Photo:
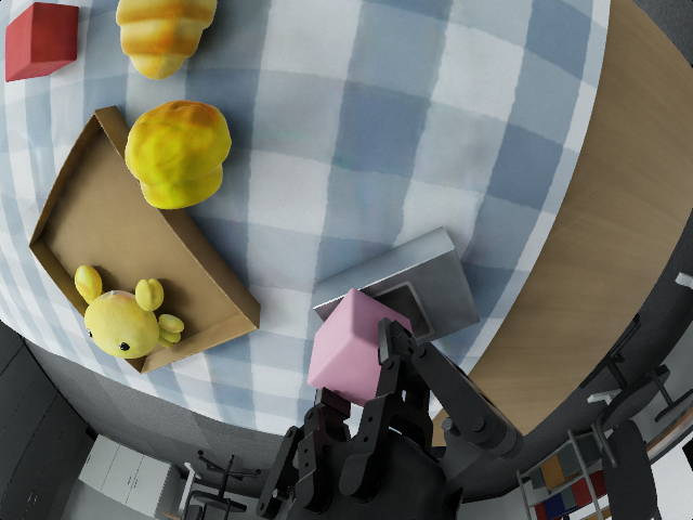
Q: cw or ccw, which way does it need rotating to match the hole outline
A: cw
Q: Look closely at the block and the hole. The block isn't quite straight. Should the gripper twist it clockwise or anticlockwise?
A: clockwise
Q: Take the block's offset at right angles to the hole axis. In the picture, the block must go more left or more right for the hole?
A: More right
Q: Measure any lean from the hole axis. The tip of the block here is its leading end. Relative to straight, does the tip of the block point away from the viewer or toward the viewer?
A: away
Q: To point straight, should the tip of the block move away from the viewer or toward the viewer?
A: toward
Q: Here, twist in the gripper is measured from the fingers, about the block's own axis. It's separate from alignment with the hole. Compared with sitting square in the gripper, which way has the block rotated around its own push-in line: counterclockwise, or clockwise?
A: It has rotated counterclockwise, by 10 degrees.
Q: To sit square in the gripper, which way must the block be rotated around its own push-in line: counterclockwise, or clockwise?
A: It must be rotated clockwise, by 10 degrees.
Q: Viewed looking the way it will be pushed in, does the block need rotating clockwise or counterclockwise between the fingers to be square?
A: clockwise
